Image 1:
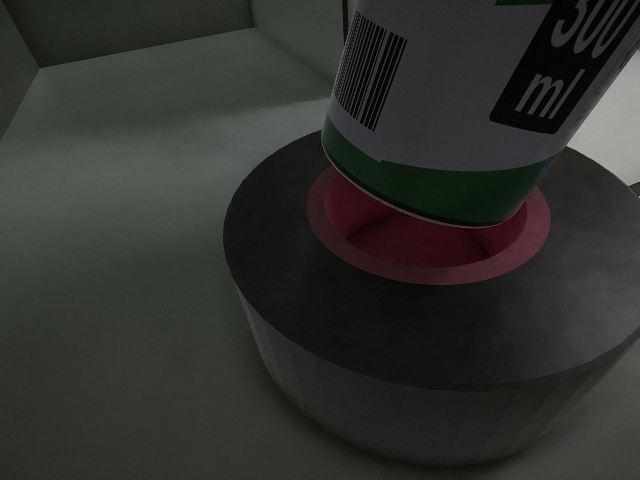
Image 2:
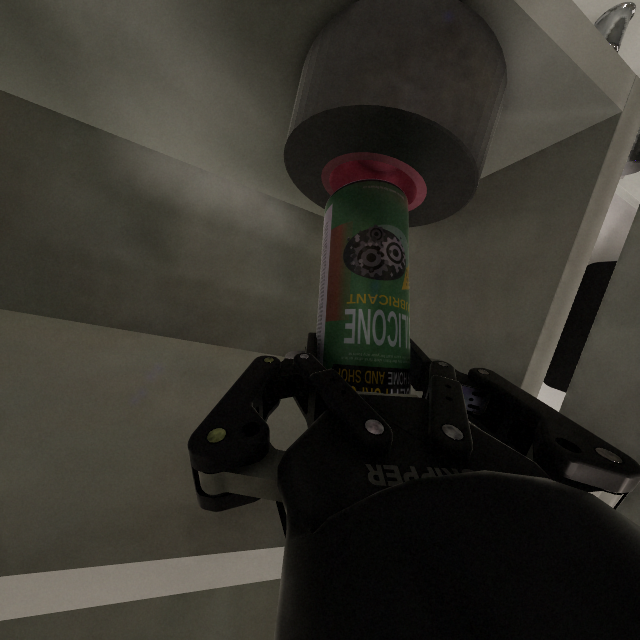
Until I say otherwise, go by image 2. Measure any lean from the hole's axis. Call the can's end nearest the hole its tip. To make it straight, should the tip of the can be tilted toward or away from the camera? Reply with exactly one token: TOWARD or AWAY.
TOWARD

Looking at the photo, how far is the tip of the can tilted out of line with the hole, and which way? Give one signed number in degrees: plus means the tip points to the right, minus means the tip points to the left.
-12°

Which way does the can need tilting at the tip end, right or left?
Right

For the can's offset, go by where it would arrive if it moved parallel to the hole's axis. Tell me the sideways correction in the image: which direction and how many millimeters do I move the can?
Right, 0.8 mm

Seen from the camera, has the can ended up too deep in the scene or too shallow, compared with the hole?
Too deep
